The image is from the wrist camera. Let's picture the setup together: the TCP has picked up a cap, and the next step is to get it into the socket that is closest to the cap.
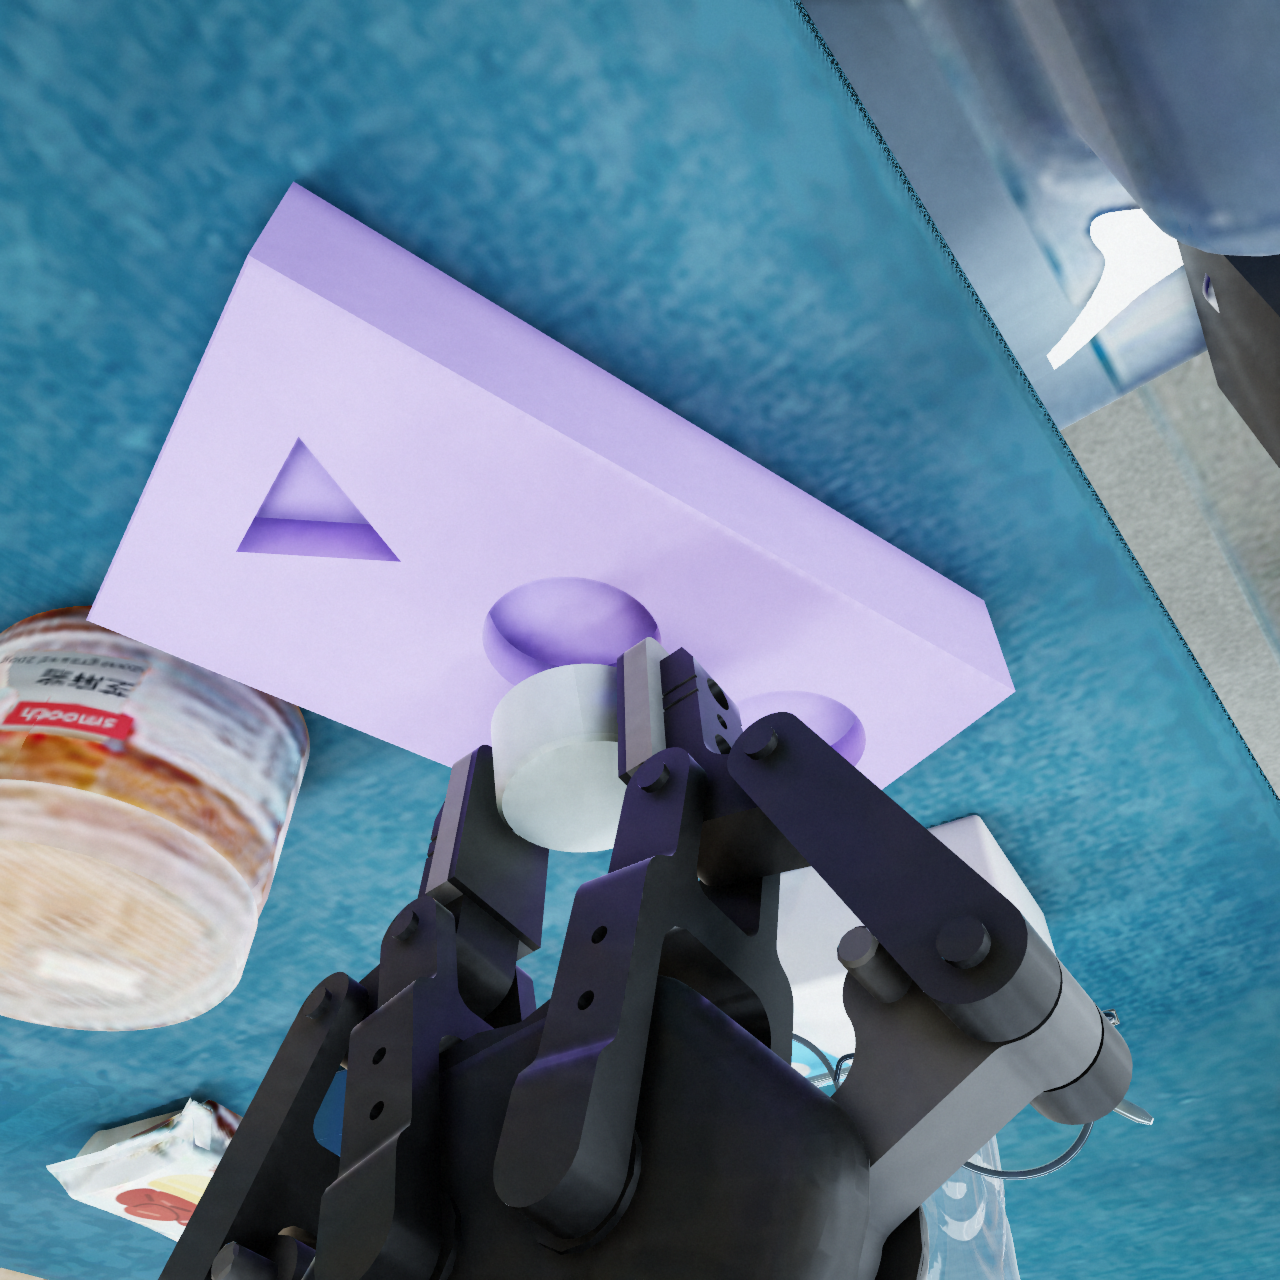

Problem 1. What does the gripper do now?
Swing the cap's rear end 9 degrees left, pivoting on its leading end. Move the cap 0.26 cm left and 0.20 cm towards the camera. Then slide it straight in.
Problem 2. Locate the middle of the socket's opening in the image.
(572, 643)
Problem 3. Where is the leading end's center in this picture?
(580, 725)
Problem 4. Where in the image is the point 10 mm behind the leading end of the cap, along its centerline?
(585, 765)
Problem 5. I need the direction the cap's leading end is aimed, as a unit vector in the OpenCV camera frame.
[-0.15, -0.68, 0.72]
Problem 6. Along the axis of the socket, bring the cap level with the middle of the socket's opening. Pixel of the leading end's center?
(584, 651)
